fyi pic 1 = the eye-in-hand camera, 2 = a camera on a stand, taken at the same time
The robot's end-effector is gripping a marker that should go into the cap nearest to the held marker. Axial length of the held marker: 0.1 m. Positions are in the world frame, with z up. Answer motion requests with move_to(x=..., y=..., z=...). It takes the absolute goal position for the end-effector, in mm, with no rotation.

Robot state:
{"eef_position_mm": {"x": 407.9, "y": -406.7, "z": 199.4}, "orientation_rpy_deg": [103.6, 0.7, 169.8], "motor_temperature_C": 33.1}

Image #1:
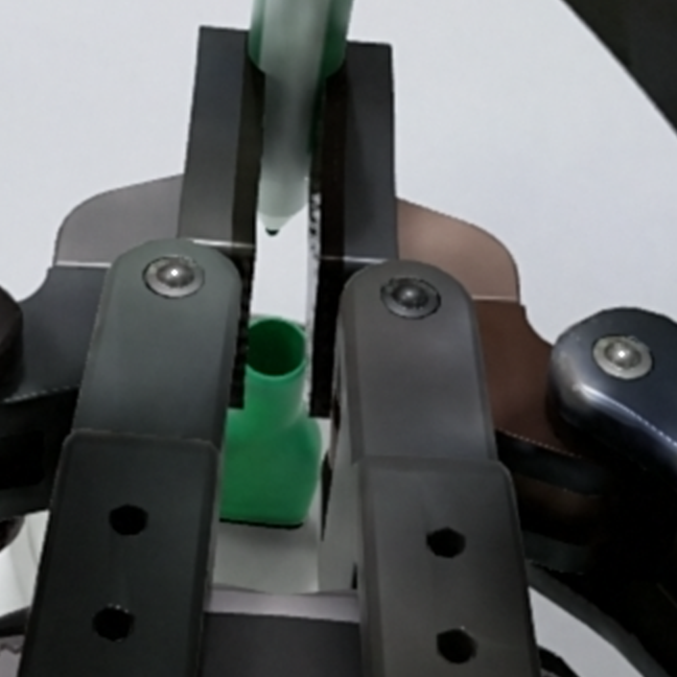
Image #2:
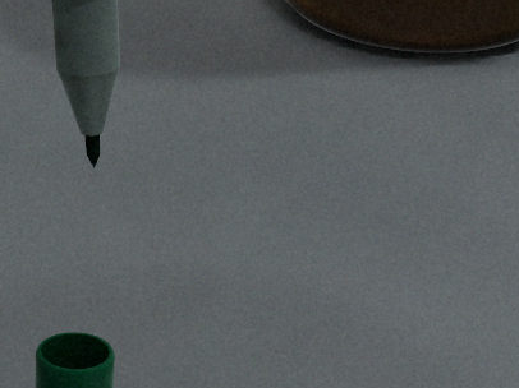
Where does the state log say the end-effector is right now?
{"x": 407.9, "y": -406.7, "z": 199.4}

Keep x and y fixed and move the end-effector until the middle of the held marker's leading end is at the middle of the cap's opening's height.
move_to(x=407.9, y=-406.7, z=172.1)

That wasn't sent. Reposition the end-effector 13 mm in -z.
move_to(x=407.9, y=-406.7, z=186.4)
